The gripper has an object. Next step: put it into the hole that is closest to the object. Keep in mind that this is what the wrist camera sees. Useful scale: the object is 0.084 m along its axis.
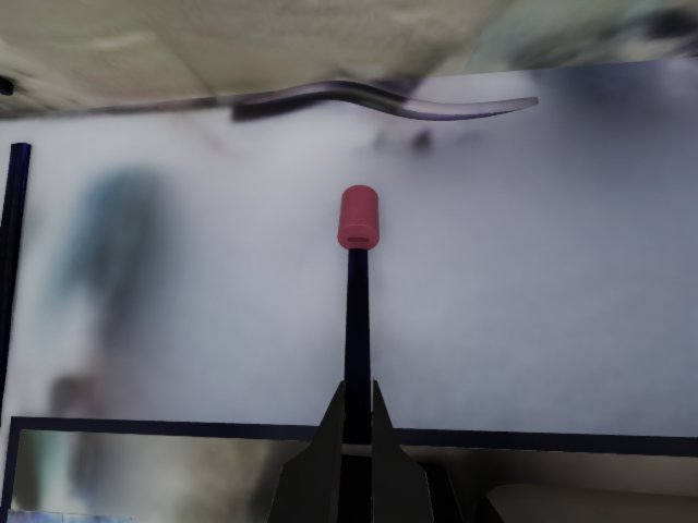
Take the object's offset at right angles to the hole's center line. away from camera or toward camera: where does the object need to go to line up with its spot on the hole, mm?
toward camera, 2.8 mm
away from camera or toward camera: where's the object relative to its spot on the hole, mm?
away from camera, 2.8 mm
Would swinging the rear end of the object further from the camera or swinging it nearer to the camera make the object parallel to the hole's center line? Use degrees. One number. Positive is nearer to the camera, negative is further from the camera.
-1
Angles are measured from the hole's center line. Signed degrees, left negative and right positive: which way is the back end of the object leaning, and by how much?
+2°
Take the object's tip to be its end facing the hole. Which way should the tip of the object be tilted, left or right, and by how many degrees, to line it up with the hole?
Right, 2 degrees
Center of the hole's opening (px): (358, 239)
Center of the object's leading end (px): (358, 249)
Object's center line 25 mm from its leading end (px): (358, 290)
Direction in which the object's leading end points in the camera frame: [0.02, -0.81, 0.58]
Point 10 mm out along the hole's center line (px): (357, 254)
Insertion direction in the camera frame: [0.05, -0.82, 0.57]
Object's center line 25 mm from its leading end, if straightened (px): (356, 290)
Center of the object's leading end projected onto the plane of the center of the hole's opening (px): (358, 242)
